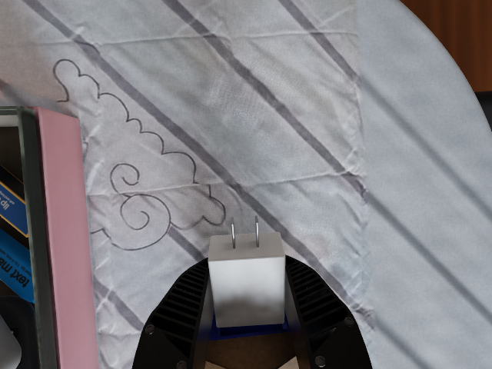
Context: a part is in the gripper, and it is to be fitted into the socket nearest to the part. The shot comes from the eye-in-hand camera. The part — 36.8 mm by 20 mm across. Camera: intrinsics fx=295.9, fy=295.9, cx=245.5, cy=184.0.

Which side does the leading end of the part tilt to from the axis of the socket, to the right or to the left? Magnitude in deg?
left, 0.4°
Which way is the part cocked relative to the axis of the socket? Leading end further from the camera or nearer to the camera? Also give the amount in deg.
further, 9.1°
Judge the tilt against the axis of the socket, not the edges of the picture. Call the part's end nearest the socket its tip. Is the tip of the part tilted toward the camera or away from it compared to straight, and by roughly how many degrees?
Away from the camera, 9.1°
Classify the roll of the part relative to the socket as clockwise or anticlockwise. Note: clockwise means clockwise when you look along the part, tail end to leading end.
clockwise
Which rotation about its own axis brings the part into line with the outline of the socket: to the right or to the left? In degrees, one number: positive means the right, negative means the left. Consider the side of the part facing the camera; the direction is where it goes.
+3.1
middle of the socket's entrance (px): (251,318)
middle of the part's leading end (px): (249,311)
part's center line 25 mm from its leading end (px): (247,278)
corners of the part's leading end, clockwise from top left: (218,299), (279,295), (284,324), (216,328)
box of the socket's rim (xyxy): [217, 302, 287, 336]
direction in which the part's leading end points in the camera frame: [0.05, 0.90, 0.44]
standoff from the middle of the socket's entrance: 4.8 mm
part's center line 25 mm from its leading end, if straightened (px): (247,273)
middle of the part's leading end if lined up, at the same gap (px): (250,311)
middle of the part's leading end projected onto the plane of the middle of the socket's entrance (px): (250,318)
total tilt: 9.1°
